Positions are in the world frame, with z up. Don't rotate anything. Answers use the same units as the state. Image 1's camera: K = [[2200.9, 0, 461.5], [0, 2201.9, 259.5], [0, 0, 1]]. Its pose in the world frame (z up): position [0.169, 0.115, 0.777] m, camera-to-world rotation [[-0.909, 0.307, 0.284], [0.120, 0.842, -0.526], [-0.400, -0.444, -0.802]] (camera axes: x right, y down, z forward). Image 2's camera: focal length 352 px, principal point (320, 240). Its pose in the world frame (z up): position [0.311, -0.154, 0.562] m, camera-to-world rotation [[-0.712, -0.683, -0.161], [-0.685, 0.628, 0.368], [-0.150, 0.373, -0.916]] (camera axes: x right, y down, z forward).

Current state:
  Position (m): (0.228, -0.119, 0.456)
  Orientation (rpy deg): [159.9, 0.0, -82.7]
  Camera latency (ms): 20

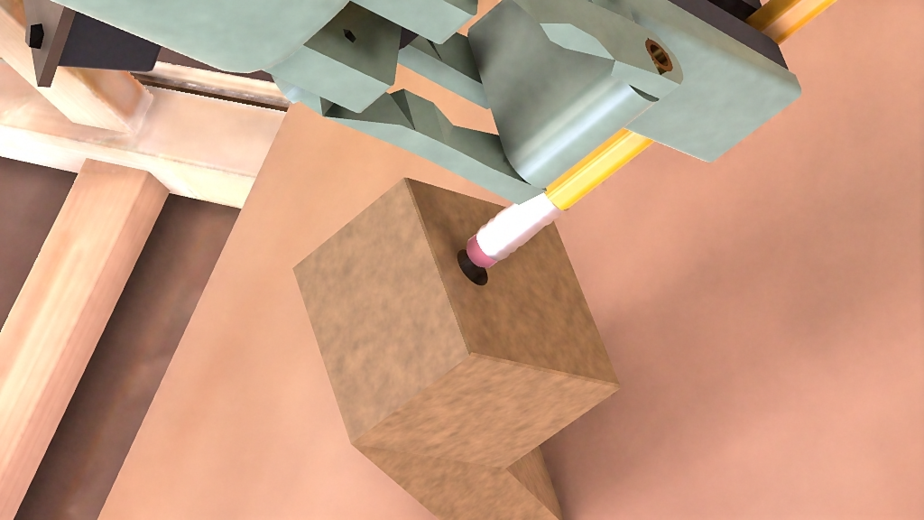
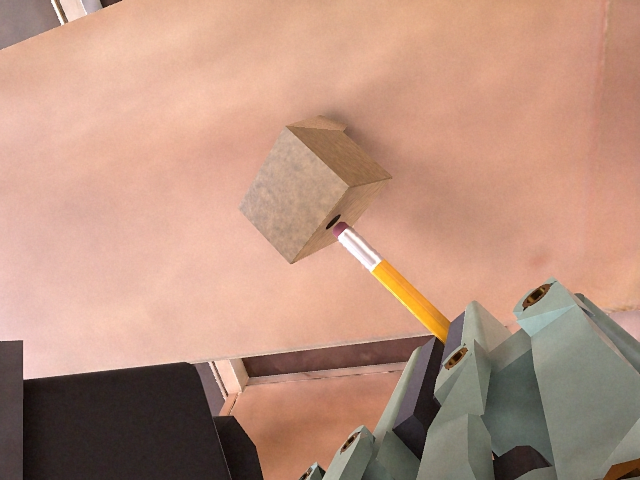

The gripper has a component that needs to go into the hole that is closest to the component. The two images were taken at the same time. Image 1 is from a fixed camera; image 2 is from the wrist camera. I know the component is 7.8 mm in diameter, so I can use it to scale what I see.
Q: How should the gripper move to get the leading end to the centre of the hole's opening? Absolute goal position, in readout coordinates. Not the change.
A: (0.230, -0.118, 0.454)

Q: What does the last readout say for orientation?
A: [159.9, 0.0, -82.7]

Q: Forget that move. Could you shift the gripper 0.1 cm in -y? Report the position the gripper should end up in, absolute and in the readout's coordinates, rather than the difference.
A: (0.228, -0.120, 0.456)
